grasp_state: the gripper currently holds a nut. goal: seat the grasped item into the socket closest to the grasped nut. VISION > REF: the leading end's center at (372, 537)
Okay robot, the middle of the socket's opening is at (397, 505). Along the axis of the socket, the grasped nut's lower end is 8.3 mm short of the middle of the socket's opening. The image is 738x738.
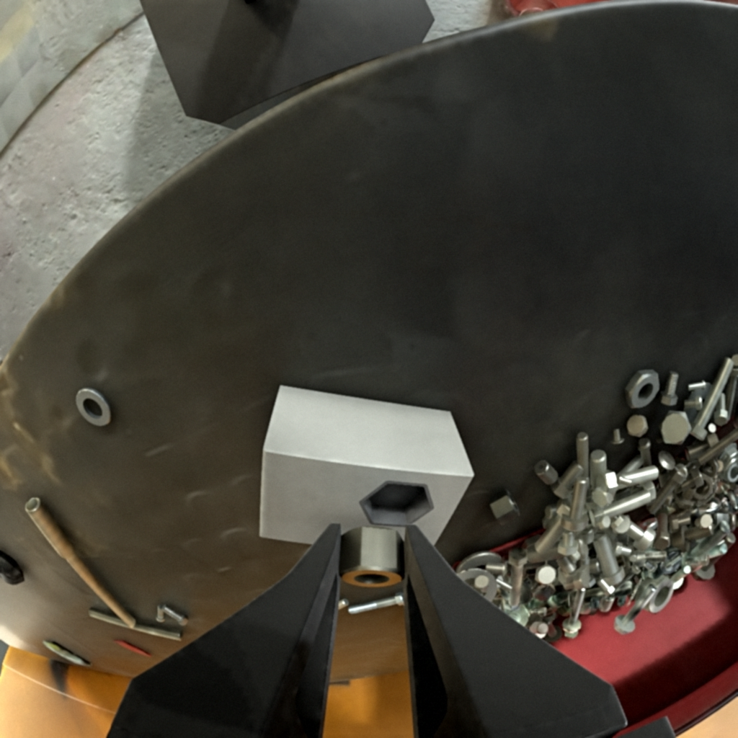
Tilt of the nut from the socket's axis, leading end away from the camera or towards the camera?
towards

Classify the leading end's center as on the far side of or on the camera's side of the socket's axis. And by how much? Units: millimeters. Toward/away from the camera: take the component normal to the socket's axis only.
far side, 3.8 mm

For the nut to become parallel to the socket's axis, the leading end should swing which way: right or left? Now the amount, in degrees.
left, 5 deg

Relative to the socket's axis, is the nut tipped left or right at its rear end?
left
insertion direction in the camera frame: [-0.05, -0.49, 0.87]
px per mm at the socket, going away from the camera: 2.0
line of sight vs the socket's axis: 51 deg
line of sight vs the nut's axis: 66 deg
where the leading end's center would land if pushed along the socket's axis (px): (371, 516)
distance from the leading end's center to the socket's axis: 9.2 mm
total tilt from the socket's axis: 12 deg
